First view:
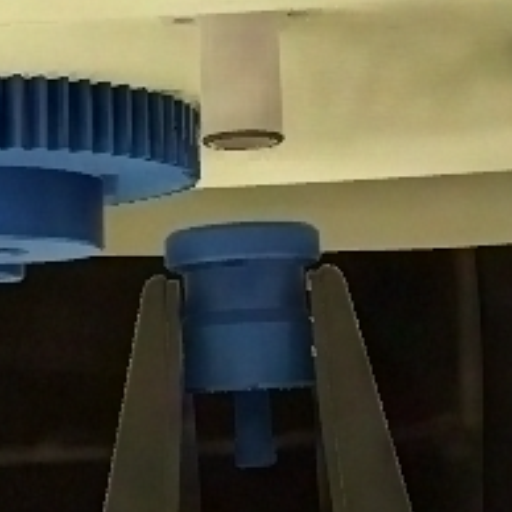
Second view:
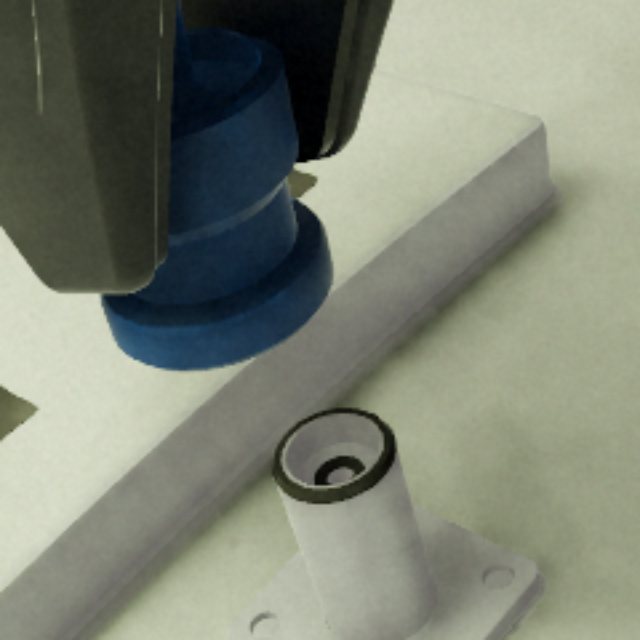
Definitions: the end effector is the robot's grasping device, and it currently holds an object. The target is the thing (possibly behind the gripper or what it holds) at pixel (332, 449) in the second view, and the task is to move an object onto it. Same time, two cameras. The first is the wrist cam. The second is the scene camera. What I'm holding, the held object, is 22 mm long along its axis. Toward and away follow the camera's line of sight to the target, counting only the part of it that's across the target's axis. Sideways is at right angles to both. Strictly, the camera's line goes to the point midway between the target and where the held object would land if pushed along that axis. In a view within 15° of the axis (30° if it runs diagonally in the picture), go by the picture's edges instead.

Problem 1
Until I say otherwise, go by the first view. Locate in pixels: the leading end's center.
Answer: (241, 231)
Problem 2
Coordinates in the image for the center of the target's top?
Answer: (243, 143)
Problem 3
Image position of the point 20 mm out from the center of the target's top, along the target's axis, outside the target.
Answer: (251, 341)
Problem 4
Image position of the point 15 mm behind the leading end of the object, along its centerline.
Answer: (250, 387)
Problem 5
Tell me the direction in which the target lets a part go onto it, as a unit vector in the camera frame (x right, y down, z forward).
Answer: [-0.03, -0.96, 0.28]
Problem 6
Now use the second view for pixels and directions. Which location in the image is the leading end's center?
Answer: (222, 299)
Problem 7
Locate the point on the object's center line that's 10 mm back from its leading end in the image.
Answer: (185, 159)
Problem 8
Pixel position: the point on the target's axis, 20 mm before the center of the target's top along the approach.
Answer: (260, 183)
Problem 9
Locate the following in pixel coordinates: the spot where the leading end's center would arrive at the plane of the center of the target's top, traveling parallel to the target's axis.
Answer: (259, 416)
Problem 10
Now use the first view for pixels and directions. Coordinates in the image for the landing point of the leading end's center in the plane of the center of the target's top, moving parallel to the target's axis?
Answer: (237, 131)
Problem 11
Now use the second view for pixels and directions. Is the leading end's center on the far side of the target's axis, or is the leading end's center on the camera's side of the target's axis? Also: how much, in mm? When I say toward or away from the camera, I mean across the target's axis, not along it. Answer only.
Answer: 5 mm to the far side
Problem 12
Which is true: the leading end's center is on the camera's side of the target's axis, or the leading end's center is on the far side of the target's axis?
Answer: Far side
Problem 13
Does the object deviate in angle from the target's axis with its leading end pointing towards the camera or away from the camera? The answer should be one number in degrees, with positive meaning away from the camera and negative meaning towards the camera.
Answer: -1
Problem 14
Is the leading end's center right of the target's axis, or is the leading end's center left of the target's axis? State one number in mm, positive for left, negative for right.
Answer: 4
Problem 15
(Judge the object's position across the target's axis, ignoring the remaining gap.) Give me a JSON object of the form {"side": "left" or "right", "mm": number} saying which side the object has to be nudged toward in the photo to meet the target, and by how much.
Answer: {"side": "right", "mm": 4}
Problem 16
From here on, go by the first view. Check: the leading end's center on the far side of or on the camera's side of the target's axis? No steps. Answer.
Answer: Camera's side
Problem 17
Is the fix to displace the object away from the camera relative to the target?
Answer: Yes
